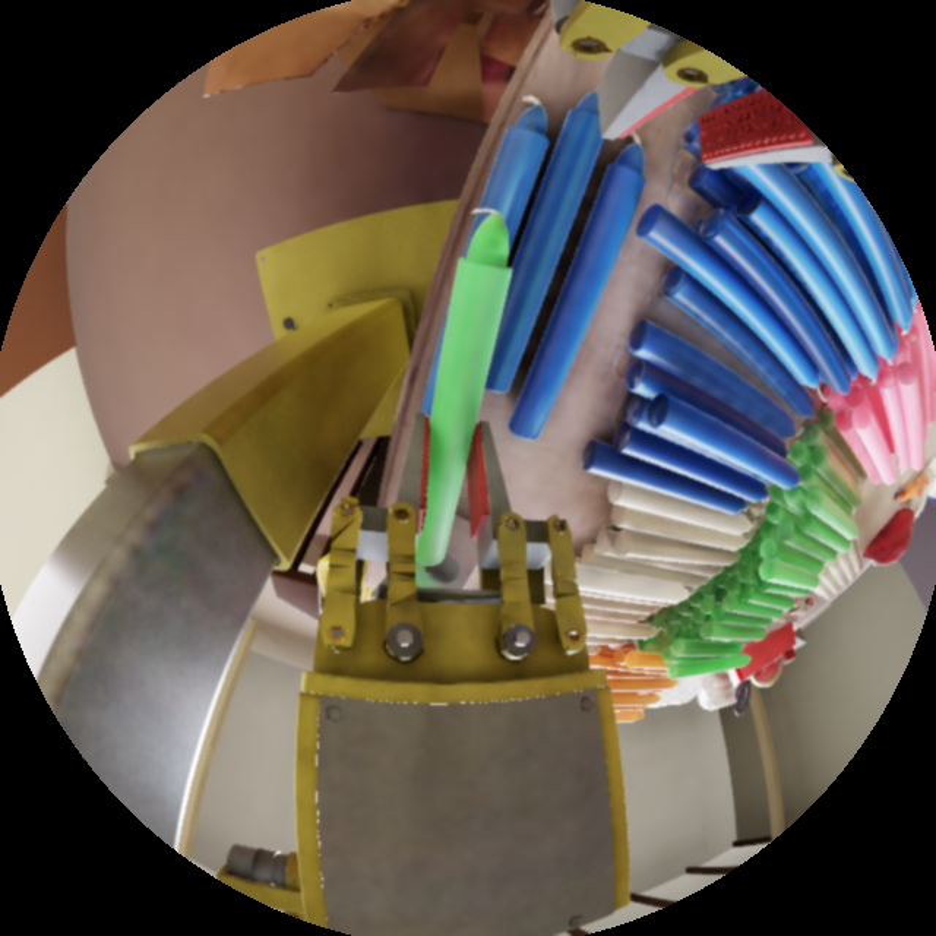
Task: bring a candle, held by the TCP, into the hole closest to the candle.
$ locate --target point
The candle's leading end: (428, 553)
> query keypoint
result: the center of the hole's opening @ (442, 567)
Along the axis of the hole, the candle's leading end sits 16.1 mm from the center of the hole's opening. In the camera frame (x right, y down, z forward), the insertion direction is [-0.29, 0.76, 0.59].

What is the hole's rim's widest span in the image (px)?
36 px
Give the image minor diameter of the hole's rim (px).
29 px
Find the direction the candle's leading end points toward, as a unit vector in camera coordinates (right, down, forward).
[-0.19, 0.80, 0.57]
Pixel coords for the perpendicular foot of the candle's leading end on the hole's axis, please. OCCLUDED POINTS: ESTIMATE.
(447, 555)
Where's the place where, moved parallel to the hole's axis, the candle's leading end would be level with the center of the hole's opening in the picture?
(423, 566)
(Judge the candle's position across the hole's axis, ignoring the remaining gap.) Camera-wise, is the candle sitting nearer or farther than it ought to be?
nearer
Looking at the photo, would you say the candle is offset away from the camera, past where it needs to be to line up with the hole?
No
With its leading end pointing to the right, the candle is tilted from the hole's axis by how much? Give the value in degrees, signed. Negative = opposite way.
+6
